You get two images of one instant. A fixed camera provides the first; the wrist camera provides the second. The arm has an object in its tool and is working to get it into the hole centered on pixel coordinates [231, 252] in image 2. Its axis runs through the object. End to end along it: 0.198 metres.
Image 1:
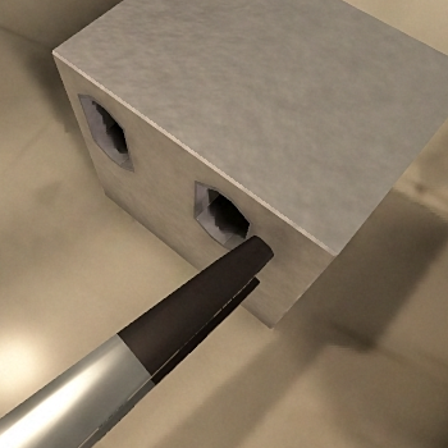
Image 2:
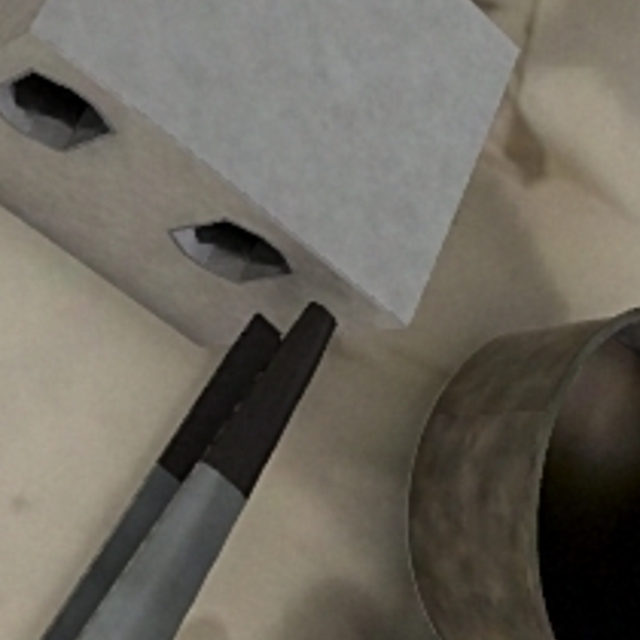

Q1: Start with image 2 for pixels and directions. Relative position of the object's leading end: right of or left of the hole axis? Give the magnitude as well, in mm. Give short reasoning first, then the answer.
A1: Leading end at (295, 318), hole at (231, 252)
Gap along the axis ≈ 4.0 mm
Pushed straight in, it lands at (305, 295)
Its miss has a component of 85.4 px right
Scale that way ≈ 6.71 px/mm
Offset = 85.4 / 6.71 = 12.7 mm
Answer: 12.7 mm right
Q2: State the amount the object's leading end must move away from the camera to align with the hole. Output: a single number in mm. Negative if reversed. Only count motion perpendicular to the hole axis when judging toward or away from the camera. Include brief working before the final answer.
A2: Image 2: leading end at (295, 318), hole at (231, 252)
Image 1: leading end at (257, 261), hole at (220, 220)
Let g be the gap along the axis, d the offset away from image 2's camera, and s the offset to the right in image 2
s ≈ 12.7 mm
In image 2 it looks 4.7 mm out along the axis: 0.92 g + 0.39 d - 0.01 s = 4.7
In image 1 it looks 10.8 mm across the axis (right is positive): 0.73 d + 0.69 s = 10.8
Solving: g = 4.1 mm, d = 2.8 mm
Answer: -2.8
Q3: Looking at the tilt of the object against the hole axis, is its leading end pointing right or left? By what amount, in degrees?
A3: 5° right
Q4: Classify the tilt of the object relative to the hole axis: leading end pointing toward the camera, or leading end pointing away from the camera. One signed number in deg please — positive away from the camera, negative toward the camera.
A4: 6
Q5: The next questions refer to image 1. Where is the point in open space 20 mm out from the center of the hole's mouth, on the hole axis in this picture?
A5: (157, 285)
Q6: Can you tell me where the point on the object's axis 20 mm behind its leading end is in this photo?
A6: (180, 325)
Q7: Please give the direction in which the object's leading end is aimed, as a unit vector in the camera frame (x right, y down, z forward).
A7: [0.75, -0.59, 0.29]
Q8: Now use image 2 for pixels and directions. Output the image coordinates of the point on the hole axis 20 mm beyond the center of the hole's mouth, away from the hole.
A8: (175, 368)
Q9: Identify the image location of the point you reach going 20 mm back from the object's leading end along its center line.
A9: (233, 425)
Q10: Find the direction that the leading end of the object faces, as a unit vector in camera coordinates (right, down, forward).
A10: [0.48, -0.79, 0.38]
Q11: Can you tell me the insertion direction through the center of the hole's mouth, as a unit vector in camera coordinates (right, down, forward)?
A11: [0.41, -0.86, 0.29]
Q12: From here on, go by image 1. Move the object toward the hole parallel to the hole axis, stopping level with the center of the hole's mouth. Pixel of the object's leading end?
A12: (269, 247)
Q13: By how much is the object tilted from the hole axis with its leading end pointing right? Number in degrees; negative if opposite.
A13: 8
